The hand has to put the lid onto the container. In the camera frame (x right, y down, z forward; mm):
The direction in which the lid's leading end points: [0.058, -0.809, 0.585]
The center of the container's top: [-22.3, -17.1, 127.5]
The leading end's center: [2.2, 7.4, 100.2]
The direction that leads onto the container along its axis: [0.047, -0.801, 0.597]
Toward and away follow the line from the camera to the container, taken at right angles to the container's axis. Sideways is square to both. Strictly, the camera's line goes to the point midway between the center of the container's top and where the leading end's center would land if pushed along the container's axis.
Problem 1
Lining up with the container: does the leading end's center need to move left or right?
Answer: Left
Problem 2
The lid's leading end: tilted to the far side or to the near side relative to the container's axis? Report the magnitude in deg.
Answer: Near side, 1°
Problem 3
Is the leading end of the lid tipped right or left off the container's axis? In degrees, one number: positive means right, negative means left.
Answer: 0
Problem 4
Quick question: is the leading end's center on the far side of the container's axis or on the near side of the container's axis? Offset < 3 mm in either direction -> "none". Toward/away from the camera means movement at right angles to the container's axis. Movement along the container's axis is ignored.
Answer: Near side
